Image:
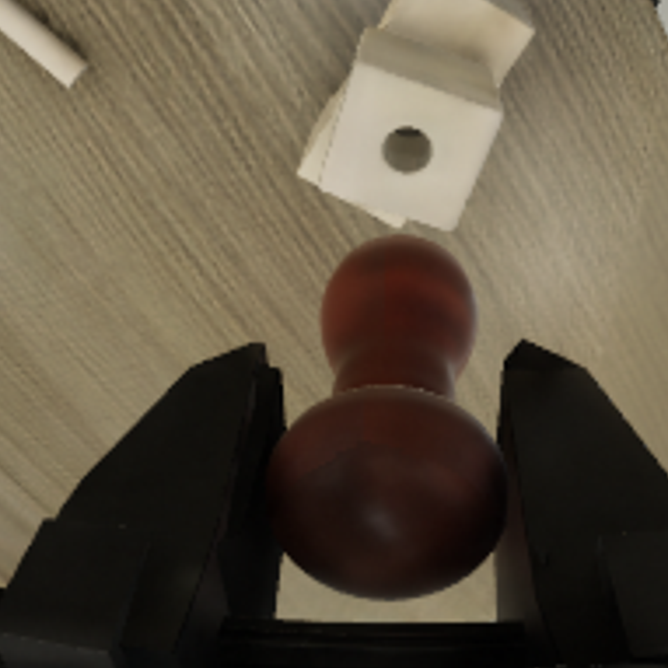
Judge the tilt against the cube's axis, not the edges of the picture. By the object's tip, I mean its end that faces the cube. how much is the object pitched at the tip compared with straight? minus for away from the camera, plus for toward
-6°

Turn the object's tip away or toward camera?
toward

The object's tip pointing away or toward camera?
away

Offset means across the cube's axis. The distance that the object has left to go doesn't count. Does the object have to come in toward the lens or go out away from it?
in
